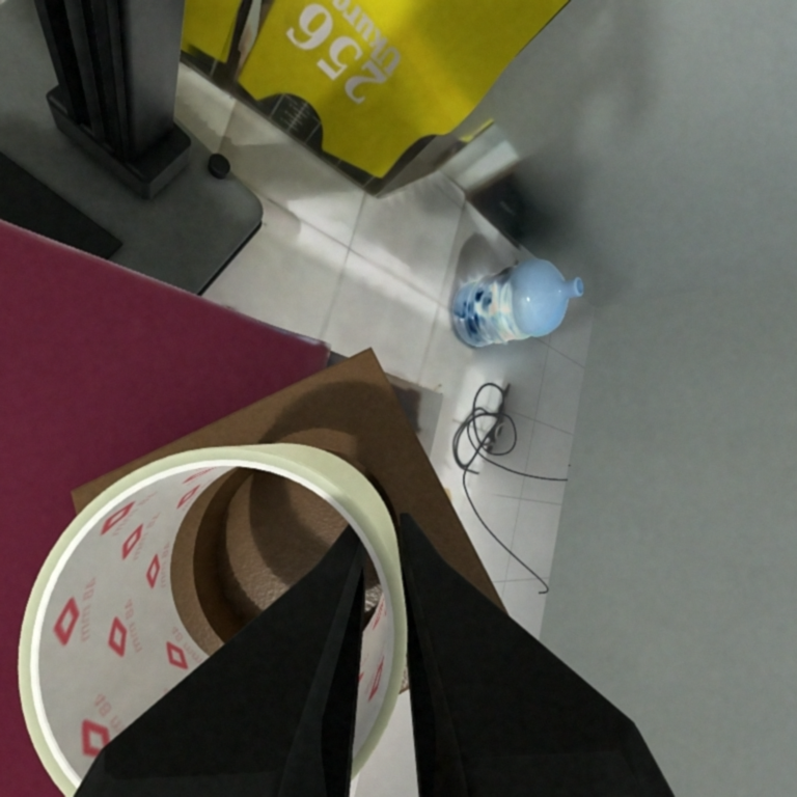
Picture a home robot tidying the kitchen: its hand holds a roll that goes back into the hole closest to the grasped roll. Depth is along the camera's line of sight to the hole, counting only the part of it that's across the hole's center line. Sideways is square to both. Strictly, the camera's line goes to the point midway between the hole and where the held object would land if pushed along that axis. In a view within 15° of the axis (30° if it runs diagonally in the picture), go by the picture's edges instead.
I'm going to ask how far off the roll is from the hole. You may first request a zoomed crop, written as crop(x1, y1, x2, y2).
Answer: crop(80, 367, 510, 797)
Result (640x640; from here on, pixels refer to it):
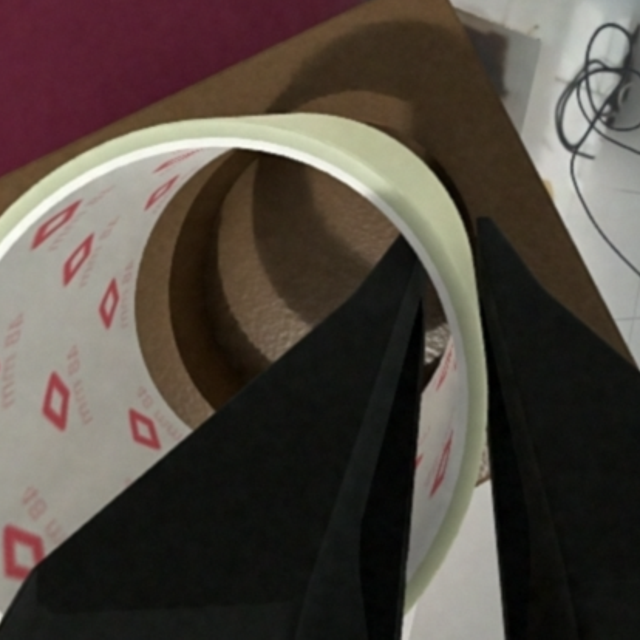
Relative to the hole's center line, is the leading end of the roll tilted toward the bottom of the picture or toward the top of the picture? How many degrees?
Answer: 9 degrees up
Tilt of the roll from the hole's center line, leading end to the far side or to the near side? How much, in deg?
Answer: 1 degree to the far side
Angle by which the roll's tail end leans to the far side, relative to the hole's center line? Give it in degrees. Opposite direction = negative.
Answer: -1
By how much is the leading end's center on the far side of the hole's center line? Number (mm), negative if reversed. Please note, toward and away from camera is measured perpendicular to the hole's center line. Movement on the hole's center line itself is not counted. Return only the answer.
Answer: -2
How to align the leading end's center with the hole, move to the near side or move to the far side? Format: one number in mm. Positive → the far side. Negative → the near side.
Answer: 2
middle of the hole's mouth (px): (322, 271)
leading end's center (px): (298, 291)
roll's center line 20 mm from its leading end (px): (269, 326)
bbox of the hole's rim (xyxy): [169, 114, 479, 452]
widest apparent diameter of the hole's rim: 341 px
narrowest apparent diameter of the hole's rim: 306 px
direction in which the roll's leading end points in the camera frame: [-0.04, 0.11, 0.99]
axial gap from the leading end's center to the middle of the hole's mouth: 25 mm
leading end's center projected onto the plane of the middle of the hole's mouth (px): (329, 272)
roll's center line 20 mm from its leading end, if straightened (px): (261, 313)
